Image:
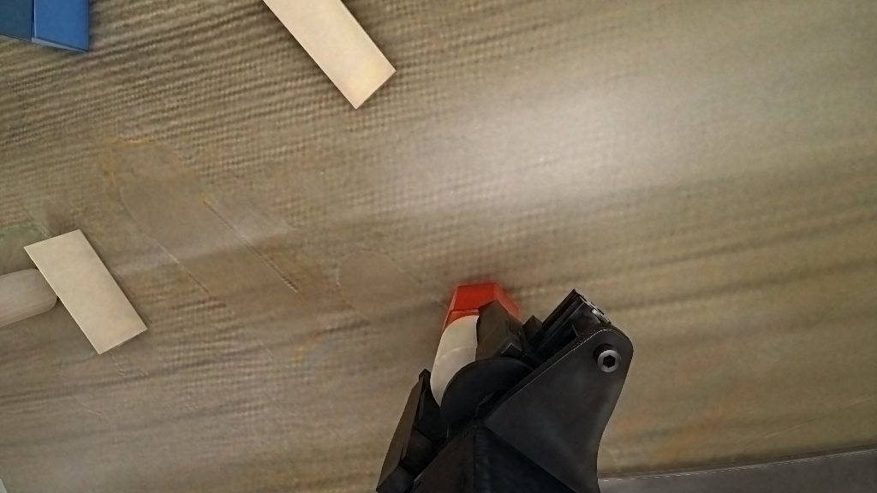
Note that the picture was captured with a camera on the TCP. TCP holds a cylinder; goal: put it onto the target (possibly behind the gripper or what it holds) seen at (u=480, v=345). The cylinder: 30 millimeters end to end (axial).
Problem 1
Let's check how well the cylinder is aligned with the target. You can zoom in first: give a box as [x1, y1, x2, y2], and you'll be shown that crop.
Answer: [380, 240, 550, 410]
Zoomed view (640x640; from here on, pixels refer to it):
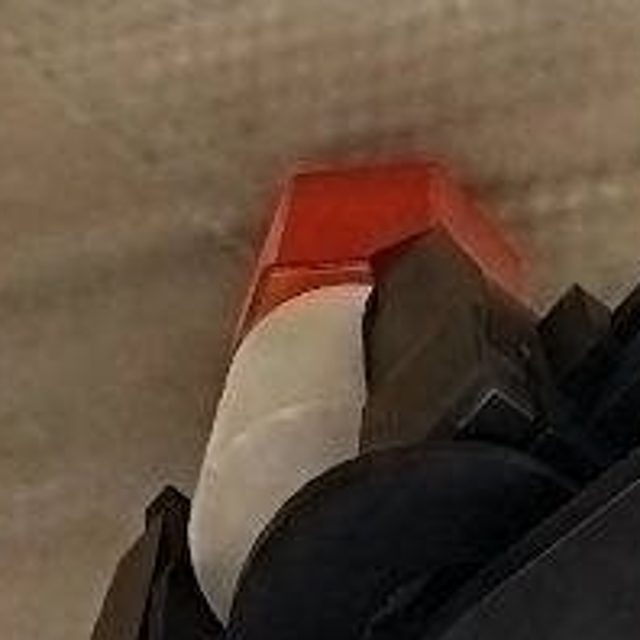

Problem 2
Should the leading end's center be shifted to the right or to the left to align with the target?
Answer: Right

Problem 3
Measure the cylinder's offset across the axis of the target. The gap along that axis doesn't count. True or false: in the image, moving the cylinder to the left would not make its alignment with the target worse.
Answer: False

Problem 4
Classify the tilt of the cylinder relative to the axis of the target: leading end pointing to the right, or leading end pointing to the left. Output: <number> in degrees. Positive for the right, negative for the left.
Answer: 0

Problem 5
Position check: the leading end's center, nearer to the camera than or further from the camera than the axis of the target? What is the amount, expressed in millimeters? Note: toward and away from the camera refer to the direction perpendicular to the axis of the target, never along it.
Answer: 8.7 mm nearer

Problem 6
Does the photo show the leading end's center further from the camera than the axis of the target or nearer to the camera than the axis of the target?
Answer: Nearer

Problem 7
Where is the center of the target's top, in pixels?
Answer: (378, 398)

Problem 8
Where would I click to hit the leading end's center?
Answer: (357, 408)

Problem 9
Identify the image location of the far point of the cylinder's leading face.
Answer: (347, 528)

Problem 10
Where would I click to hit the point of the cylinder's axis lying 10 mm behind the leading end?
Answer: (353, 449)

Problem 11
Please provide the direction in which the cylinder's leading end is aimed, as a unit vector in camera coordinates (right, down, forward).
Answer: [0.12, -0.20, 0.97]

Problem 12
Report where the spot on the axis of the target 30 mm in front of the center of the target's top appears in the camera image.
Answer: (369, 518)

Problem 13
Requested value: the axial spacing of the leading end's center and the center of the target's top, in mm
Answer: 21.9

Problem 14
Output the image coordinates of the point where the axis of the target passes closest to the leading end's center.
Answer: (372, 482)

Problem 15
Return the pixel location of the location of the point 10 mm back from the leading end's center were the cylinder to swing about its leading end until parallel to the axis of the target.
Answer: (353, 449)

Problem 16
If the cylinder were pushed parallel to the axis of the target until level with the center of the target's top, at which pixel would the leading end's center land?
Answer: (364, 331)
